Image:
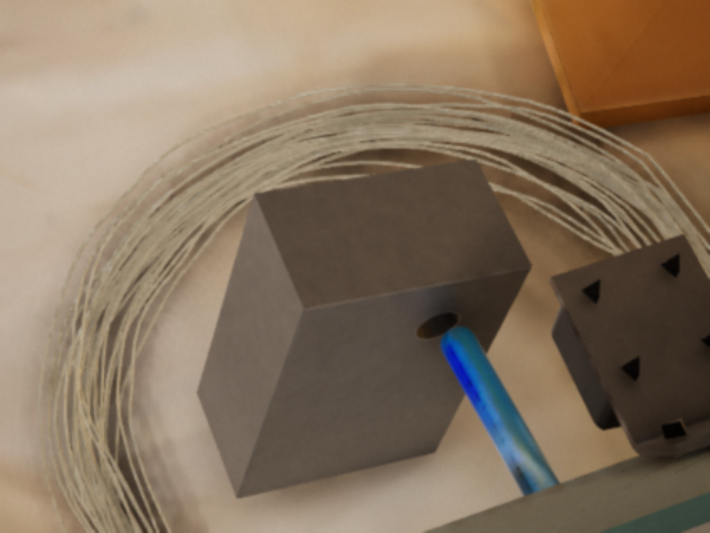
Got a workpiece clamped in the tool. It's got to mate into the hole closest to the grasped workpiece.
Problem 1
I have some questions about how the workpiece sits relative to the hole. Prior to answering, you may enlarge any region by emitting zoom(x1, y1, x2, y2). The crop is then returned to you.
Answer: zoom(400, 290, 550, 440)
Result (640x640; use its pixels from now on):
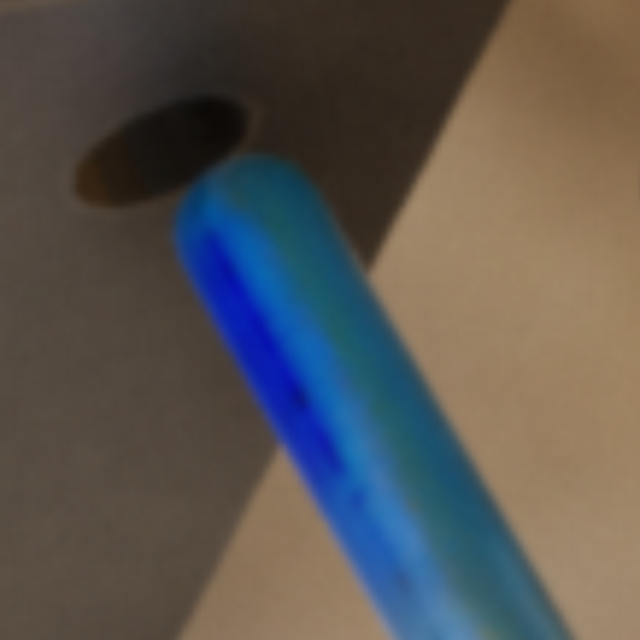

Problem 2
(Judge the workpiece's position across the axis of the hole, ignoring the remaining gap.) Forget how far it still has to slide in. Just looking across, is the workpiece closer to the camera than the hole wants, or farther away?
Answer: farther away

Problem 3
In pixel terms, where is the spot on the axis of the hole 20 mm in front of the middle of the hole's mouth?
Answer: (294, 433)

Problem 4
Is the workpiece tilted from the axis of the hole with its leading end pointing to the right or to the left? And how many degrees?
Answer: left, 3°

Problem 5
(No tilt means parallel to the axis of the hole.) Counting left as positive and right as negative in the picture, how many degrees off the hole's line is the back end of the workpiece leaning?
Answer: -3°

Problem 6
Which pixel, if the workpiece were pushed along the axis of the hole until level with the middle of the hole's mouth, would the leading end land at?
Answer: (206, 140)

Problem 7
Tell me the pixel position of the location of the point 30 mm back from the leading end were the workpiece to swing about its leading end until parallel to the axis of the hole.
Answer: (434, 616)

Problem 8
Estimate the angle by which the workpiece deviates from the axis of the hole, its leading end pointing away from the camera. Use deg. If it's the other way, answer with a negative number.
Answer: 8

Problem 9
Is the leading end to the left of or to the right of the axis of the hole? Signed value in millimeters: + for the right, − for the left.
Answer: 2.7

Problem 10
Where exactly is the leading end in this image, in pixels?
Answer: (228, 187)

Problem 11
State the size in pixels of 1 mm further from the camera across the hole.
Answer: 7.8

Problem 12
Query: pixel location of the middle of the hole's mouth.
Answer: (161, 152)

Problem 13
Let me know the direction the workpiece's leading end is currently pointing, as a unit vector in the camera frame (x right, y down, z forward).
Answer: [-0.37, -0.69, 0.62]

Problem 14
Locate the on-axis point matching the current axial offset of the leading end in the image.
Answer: (183, 199)
